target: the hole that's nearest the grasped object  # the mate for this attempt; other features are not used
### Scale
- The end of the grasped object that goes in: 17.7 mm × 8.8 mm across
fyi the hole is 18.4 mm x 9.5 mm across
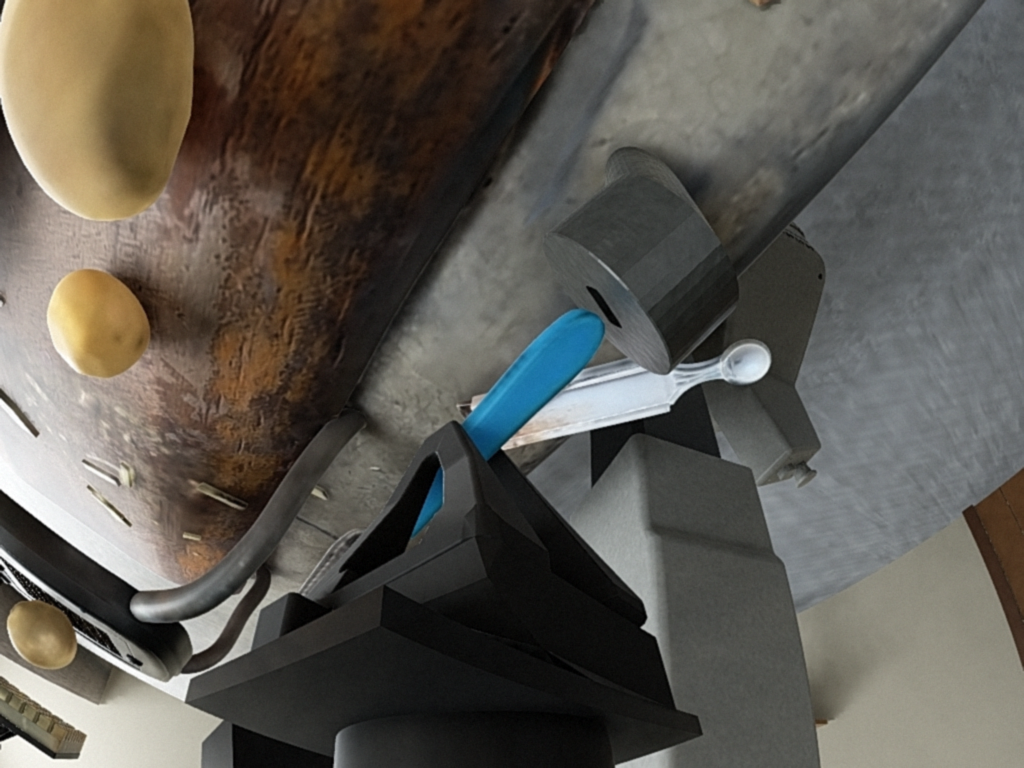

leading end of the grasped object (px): [596, 315]
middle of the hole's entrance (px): [604, 307]
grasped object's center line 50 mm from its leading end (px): [493, 424]
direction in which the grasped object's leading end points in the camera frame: [0.69, -0.73, 0.02]
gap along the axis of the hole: 5.0 mm
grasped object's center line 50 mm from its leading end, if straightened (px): [484, 415]
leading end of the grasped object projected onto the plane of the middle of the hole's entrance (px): [606, 305]
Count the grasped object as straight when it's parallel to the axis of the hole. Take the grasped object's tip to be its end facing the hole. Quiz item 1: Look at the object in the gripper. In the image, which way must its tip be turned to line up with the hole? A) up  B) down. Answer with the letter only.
B
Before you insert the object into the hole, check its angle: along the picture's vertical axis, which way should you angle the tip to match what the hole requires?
Down
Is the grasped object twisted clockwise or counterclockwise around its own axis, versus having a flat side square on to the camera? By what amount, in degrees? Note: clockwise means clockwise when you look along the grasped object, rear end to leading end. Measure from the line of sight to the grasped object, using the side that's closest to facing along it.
clockwise, 28°
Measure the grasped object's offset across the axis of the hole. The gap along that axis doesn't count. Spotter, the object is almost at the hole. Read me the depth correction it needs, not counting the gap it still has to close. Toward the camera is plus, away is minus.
-3.7 mm
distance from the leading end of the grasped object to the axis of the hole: 3.7 mm
